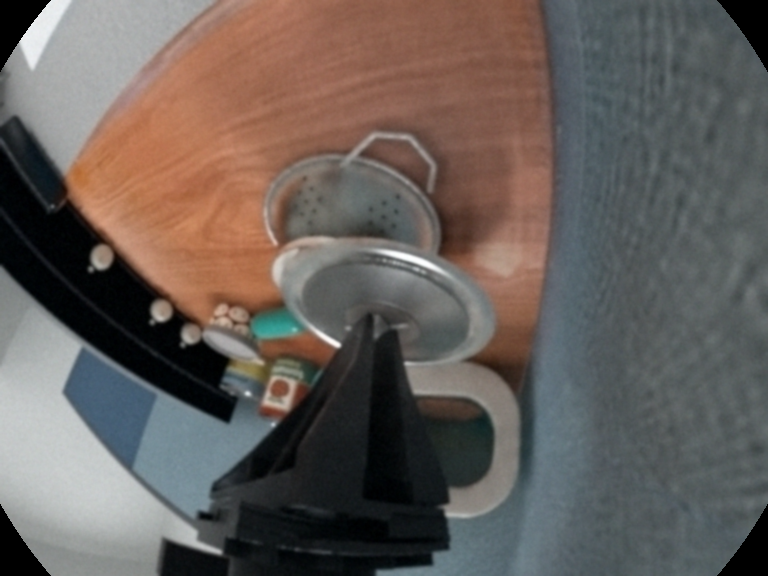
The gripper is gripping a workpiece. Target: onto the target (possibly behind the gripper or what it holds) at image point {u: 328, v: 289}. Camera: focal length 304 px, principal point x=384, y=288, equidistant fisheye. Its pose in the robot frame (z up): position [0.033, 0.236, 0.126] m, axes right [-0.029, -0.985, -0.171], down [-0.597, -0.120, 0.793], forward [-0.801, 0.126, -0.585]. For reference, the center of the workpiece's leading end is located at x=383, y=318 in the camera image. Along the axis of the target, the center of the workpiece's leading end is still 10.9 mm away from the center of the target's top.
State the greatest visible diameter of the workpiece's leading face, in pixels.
219 px

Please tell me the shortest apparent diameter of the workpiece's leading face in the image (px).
119 px

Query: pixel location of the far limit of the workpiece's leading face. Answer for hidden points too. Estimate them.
x=365, y=356

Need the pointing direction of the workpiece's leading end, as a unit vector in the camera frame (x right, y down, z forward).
[0.21, -0.79, 0.58]

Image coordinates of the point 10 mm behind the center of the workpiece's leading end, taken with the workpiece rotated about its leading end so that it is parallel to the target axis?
x=380, y=336

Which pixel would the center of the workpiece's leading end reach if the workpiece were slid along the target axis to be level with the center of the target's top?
x=387, y=299

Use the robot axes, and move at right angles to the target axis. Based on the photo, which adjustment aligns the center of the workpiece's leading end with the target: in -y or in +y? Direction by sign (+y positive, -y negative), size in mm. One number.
30.4

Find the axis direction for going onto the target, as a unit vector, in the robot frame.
[0.00, 0.00, -1.00]

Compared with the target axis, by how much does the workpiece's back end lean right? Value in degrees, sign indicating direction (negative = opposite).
-2

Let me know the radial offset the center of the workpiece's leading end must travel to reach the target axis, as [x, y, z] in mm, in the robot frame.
[2.0, 30.4, 0.0]
